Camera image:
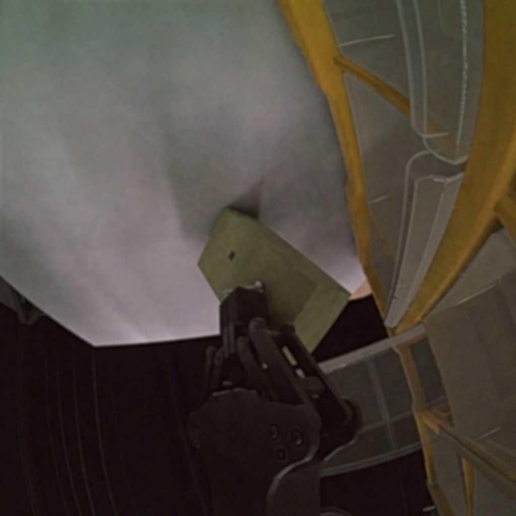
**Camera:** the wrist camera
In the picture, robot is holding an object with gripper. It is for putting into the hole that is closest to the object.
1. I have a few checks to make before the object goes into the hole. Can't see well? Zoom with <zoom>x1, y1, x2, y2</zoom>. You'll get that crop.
<zoom>210, 230, 310, 330</zoom>
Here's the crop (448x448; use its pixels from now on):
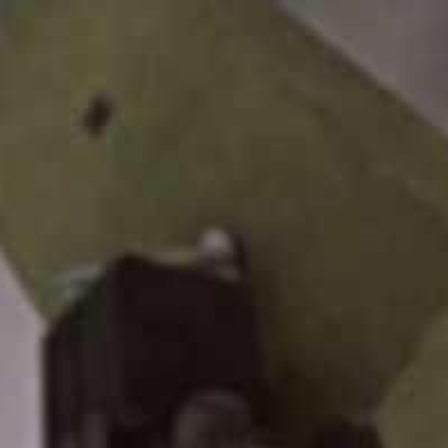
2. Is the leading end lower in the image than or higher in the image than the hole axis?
Higher
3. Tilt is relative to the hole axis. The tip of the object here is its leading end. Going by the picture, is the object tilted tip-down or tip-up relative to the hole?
tip-up
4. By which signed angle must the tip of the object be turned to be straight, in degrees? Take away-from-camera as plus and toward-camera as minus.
-4°
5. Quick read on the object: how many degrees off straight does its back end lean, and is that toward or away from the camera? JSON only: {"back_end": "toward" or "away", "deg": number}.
{"back_end": "toward", "deg": 4}
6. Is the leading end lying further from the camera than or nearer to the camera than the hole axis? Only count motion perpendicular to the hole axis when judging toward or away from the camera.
Nearer
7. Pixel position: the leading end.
(219, 258)
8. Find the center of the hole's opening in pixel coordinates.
(225, 265)
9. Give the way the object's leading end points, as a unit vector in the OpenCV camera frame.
[0.72, -0.06, 0.69]
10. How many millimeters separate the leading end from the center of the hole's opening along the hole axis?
3.1 mm
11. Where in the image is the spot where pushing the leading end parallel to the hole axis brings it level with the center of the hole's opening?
(238, 262)
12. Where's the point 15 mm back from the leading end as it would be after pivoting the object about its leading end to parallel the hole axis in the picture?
(118, 239)
